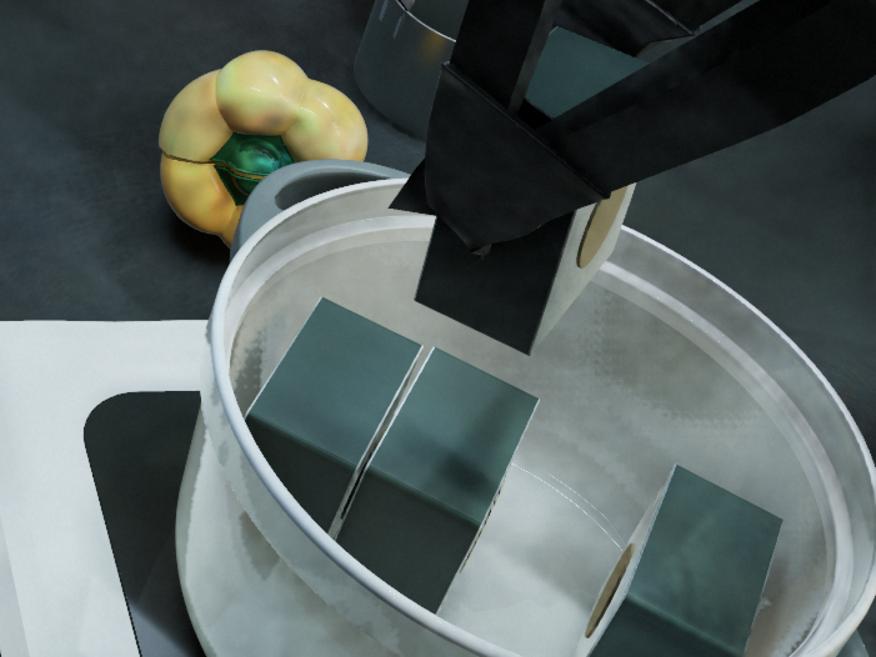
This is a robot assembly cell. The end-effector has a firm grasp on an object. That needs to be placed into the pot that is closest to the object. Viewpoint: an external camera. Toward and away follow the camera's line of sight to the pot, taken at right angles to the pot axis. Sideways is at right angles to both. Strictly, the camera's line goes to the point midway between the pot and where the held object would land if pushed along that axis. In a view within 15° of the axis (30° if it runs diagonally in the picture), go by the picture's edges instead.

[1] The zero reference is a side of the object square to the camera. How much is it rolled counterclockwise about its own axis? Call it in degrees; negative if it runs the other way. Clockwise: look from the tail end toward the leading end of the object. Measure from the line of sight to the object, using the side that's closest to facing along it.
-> -14

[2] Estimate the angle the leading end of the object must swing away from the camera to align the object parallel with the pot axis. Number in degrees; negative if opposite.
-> 1

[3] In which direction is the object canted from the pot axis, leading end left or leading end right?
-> Right

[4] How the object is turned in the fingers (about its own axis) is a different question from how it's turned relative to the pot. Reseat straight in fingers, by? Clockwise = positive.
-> -4°

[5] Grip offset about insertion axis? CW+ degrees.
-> +4°

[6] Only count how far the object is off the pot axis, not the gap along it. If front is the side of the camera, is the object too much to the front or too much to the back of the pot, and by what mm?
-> Too much to the back, 2 mm.

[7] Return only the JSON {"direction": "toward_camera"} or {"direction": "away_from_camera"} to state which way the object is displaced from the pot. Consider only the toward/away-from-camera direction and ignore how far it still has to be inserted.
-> {"direction": "away_from_camera"}
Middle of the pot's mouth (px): [550, 401]
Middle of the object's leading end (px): [516, 276]
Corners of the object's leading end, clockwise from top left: [505, 204], [613, 252], [528, 359], [412, 302]
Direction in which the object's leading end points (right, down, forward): [-0.16, 0.82, 0.55]
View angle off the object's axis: 56°
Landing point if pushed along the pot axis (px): [479, 358]
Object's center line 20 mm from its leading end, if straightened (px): [558, 182]
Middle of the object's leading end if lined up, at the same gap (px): [590, 319]
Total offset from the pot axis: 14 mm
